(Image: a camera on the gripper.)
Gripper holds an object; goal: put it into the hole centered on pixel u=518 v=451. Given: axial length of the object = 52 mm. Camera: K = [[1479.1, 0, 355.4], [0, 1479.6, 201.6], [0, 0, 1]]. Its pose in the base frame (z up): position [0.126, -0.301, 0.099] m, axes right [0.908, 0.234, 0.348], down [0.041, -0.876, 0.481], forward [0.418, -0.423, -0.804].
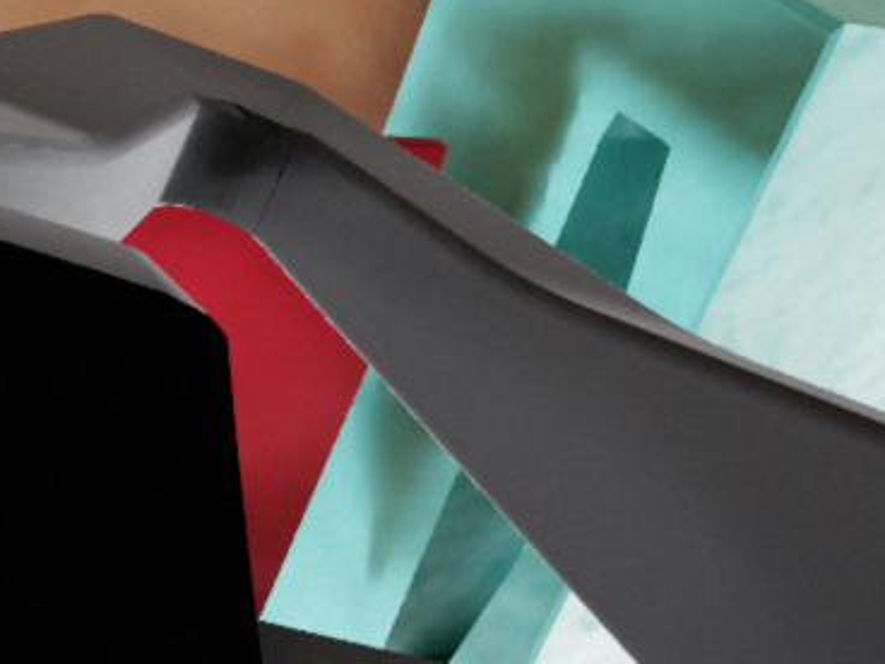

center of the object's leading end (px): [344, 423]
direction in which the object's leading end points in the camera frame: [0.89, 0.19, 0.41]
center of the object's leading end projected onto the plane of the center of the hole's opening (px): [450, 412]
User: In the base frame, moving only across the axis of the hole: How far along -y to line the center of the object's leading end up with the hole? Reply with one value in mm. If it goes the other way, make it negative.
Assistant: -1.7
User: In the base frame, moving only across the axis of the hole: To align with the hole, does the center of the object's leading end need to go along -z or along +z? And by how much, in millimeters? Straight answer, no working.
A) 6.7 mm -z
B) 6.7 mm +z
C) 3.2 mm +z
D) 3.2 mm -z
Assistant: B
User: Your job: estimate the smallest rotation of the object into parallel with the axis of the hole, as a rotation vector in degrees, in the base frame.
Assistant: [2, 16, 3]
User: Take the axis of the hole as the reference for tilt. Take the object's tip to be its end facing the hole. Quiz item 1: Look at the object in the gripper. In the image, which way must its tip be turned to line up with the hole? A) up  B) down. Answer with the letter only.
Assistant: A
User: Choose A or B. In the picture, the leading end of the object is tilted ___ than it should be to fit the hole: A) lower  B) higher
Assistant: A
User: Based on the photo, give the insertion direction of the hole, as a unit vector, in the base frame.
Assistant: [0.98, -0.08, -0.20]
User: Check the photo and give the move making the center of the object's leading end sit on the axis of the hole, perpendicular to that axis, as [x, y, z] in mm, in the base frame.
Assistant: [1.5, 1.7, 6.7]
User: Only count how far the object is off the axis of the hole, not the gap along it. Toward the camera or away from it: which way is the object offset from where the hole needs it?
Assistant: Away
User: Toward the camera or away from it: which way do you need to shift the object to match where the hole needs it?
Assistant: Toward
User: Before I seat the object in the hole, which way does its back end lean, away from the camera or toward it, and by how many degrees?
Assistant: Away from the camera, by 11 degrees.
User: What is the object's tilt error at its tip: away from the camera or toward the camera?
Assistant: The tip is off by 11° toward the camera.
